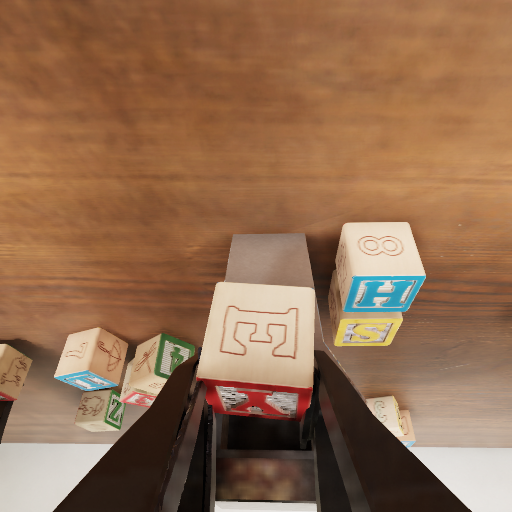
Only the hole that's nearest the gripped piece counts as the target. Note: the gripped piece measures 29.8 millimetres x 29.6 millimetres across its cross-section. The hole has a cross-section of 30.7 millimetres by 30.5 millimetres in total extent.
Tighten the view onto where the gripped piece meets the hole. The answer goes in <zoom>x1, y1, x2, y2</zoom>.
<zoom>150, 270, 370, 490</zoom>
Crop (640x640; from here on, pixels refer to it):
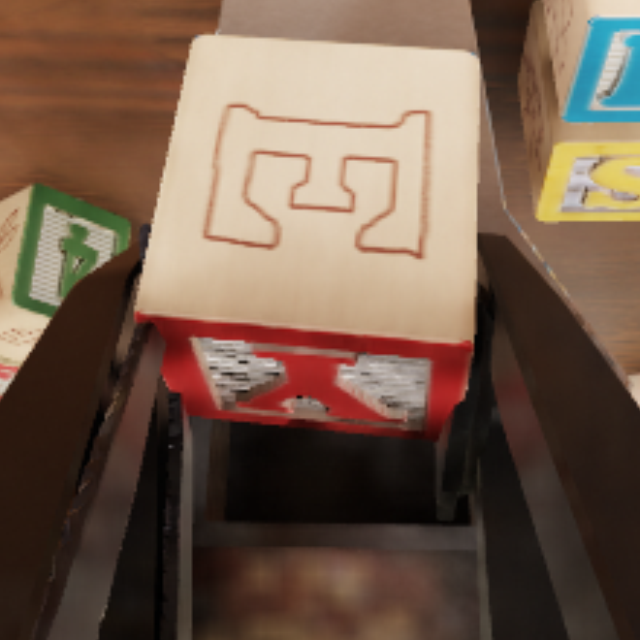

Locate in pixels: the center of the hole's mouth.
(343, 379)

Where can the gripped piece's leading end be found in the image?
(330, 294)

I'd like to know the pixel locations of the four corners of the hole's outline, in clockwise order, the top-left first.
(224, 255), (465, 255), (484, 526), (204, 521)

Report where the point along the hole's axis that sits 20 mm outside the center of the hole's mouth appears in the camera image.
(338, 318)

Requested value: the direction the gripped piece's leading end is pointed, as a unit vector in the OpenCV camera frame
[0.06, 0.62, 0.78]

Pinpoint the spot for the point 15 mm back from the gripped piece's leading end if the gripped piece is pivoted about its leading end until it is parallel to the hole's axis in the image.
(325, 239)

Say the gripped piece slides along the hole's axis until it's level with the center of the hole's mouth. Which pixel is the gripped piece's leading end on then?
(333, 325)

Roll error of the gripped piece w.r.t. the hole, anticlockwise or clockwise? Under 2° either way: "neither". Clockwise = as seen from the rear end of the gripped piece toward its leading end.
clockwise

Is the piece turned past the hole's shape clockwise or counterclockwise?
clockwise

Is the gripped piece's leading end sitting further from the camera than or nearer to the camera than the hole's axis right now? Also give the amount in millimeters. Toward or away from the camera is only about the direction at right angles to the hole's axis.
further, 7 mm

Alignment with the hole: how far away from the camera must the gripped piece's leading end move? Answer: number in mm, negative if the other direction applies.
-7

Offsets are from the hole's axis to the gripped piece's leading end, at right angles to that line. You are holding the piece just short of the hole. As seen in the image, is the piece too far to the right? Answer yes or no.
No

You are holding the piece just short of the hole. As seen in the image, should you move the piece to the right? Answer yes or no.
Yes

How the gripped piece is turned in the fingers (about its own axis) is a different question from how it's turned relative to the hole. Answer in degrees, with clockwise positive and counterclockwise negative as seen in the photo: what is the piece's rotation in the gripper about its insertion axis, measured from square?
+5°

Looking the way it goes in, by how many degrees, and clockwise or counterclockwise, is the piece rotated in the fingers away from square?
It's rotated 5° clockwise away from square.

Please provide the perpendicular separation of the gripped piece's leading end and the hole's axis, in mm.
7 mm
